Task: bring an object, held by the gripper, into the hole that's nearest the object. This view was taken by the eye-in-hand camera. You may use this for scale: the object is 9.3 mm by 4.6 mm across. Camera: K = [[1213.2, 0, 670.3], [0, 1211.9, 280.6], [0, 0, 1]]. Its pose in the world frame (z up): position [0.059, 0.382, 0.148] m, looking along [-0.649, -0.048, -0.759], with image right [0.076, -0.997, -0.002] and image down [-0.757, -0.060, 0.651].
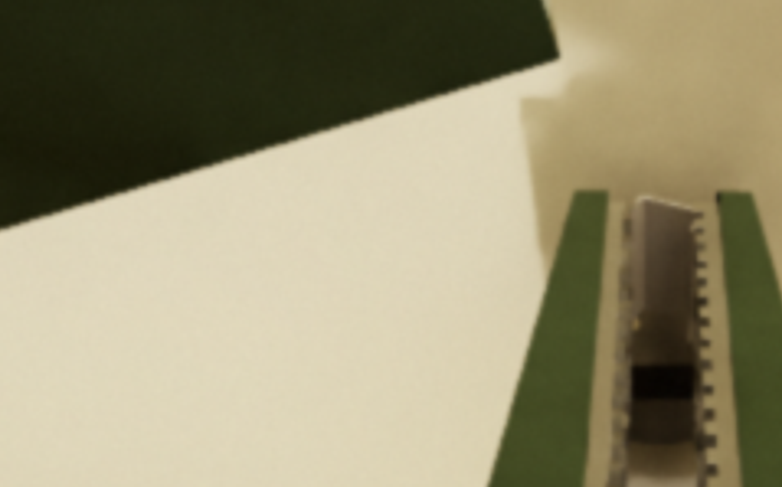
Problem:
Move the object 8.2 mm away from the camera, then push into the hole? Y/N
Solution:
No. That move goes the wrong way. Tilt the object's tail end 2° left, pivoting on its leading end. Twist it 23° counterclockwise, as seen from its tail end. Move the object 8.2 mm toward the camera. Then slide it straight in.
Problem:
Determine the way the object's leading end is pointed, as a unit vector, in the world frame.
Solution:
[-1.00, -0.07, 0.02]
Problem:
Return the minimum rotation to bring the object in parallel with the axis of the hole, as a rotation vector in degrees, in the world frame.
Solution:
[0, -1, 2]
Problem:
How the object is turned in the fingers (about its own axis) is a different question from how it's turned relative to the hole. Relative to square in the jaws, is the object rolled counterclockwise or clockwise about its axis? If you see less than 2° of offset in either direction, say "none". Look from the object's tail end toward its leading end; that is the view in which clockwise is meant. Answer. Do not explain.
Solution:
Clockwise
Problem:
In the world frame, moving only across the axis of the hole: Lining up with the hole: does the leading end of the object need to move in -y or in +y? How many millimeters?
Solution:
0.4 mm +y
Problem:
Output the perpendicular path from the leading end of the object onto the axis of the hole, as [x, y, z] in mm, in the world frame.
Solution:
[0.0, 0.4, 8.2]
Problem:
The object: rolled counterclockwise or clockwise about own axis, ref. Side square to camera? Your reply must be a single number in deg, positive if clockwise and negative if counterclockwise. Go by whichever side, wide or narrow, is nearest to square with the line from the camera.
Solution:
23
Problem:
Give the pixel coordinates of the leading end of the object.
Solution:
(665, 323)
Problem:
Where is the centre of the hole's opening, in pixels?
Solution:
(663, 381)
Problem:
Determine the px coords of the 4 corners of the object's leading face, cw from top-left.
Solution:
(641, 305), (701, 322), (689, 342), (628, 325)
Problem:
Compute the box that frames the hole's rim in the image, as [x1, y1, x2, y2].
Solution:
[620, 363, 705, 400]
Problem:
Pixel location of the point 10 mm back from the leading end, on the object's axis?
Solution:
(665, 268)
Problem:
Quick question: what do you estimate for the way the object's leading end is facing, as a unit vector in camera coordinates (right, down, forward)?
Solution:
[-0.01, 0.77, 0.63]
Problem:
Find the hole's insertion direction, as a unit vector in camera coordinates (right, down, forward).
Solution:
[0.03, 0.76, 0.65]
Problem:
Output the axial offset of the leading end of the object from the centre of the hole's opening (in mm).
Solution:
3.3
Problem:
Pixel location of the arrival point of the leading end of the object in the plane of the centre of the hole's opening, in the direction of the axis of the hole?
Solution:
(666, 340)
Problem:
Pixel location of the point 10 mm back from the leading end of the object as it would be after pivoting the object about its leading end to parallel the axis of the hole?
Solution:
(663, 269)
